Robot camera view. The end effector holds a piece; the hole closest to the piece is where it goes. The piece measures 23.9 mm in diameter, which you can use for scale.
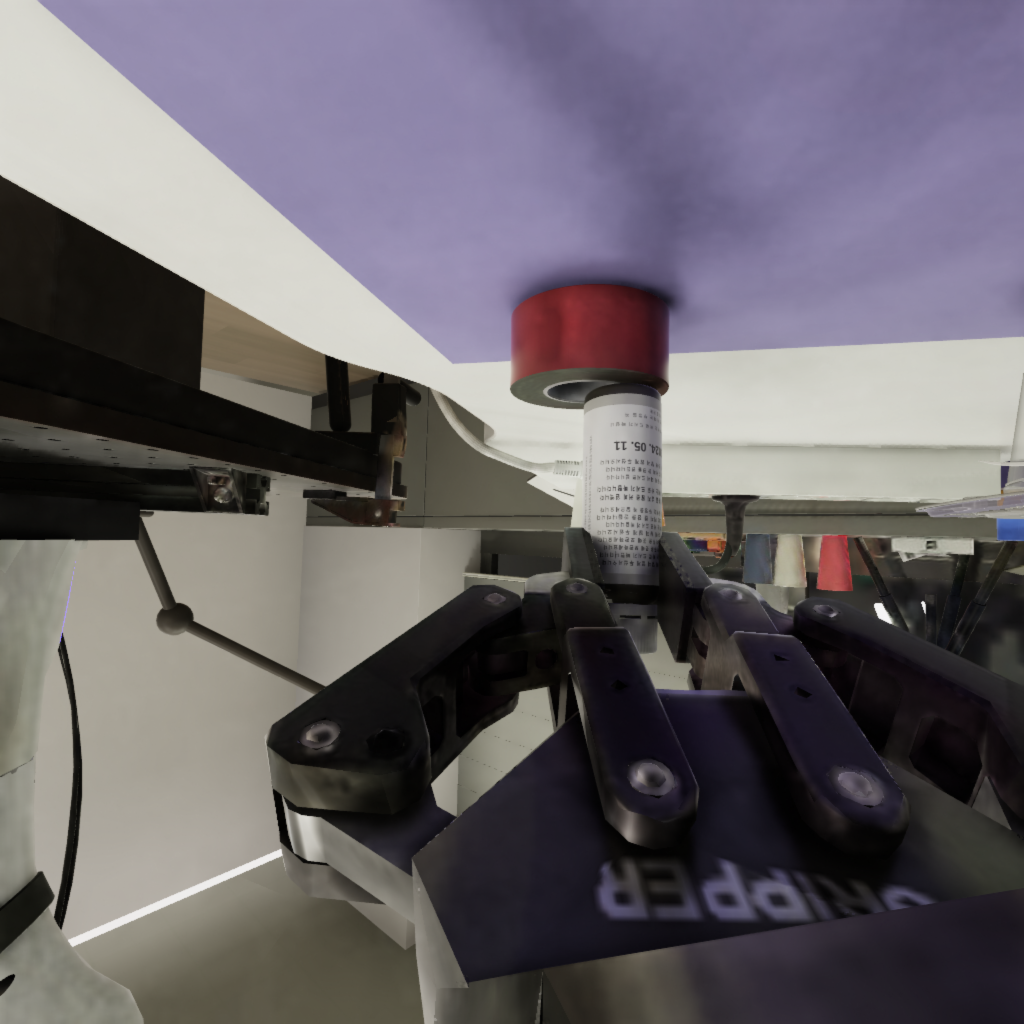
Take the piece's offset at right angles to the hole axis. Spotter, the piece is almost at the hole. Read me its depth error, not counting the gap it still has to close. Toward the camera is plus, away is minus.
+7.8 mm
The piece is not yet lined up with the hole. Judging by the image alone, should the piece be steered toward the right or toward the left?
Toward the left
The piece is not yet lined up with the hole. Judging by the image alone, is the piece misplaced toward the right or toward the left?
Toward the right
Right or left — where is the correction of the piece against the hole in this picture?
Left
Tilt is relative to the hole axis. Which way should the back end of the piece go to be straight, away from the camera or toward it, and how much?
Away from the camera, 6 degrees.
